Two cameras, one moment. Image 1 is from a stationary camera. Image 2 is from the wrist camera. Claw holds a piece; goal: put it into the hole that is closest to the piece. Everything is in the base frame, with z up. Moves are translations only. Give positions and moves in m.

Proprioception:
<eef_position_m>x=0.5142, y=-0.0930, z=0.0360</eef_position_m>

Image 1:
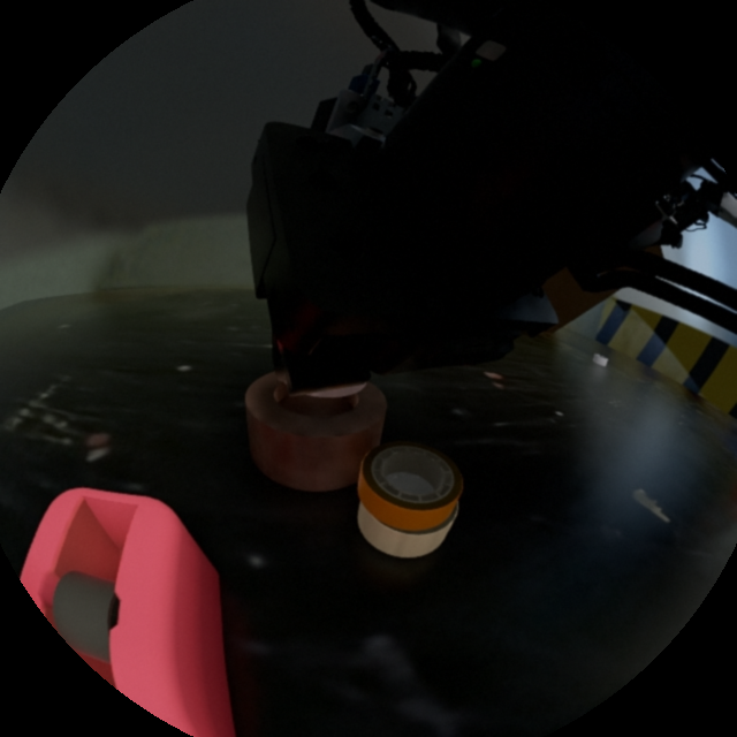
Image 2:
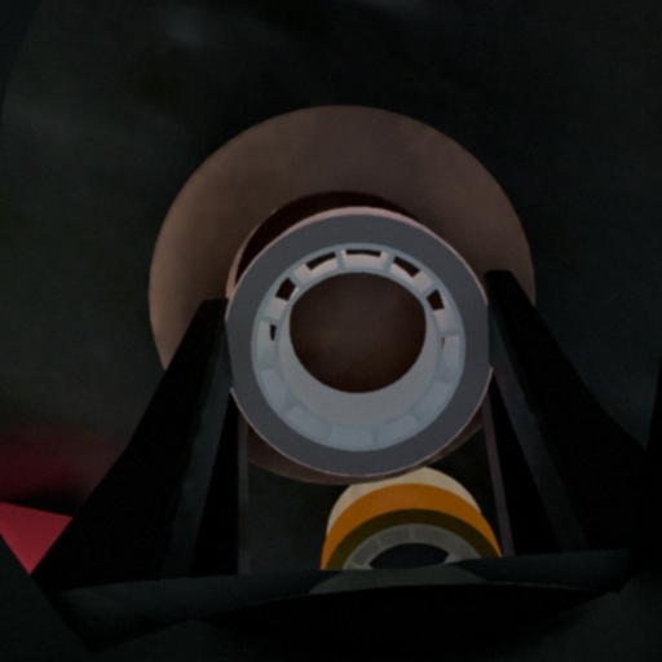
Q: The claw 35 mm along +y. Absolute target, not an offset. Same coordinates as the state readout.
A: x=0.5142, y=-0.0580, z=0.0360
